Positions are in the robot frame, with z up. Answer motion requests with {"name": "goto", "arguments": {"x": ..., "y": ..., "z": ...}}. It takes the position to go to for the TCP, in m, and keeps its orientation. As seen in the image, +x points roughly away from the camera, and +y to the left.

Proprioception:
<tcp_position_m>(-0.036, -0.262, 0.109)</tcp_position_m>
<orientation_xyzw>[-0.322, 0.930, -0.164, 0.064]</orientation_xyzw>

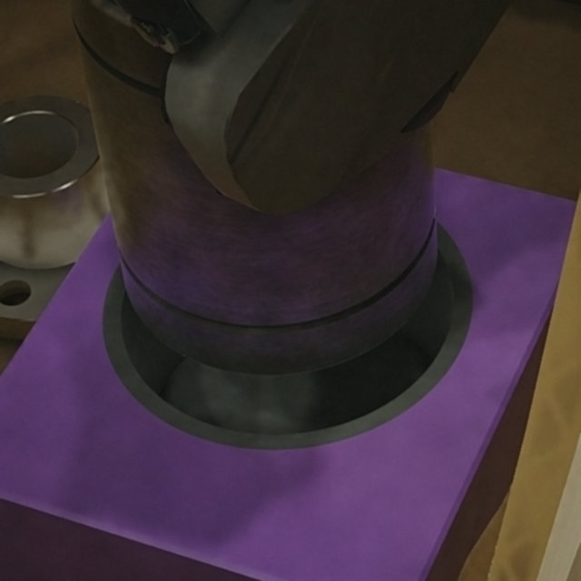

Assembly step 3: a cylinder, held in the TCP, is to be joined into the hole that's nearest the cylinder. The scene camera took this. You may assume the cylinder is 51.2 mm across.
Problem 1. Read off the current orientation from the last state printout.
[-0.322, 0.930, -0.164, 0.064]
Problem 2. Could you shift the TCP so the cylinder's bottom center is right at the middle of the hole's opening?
{"name": "goto", "arguments": {"x": -0.044, "y": -0.262, "z": 0.107}}
